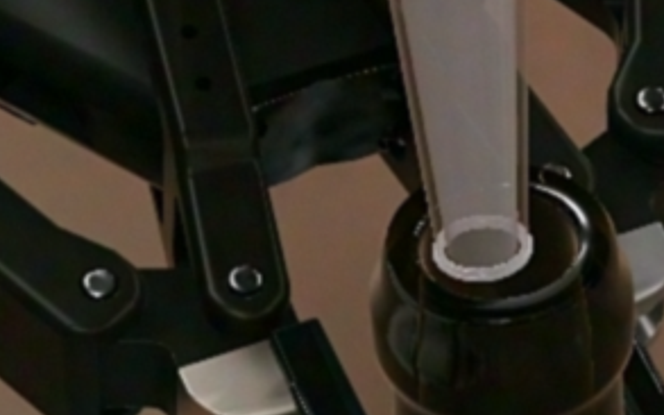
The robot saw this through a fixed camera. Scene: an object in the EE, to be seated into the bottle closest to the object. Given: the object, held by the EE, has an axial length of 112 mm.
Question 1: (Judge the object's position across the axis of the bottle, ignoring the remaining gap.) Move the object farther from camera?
Yes
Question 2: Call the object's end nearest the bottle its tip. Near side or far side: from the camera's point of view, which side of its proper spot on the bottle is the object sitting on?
Near side
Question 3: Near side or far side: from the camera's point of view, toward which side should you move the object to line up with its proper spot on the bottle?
Far side
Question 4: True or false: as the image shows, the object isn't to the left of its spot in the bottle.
False
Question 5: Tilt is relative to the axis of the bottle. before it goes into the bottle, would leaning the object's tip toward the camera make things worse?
yes
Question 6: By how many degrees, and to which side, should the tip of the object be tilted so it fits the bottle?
2° to the left
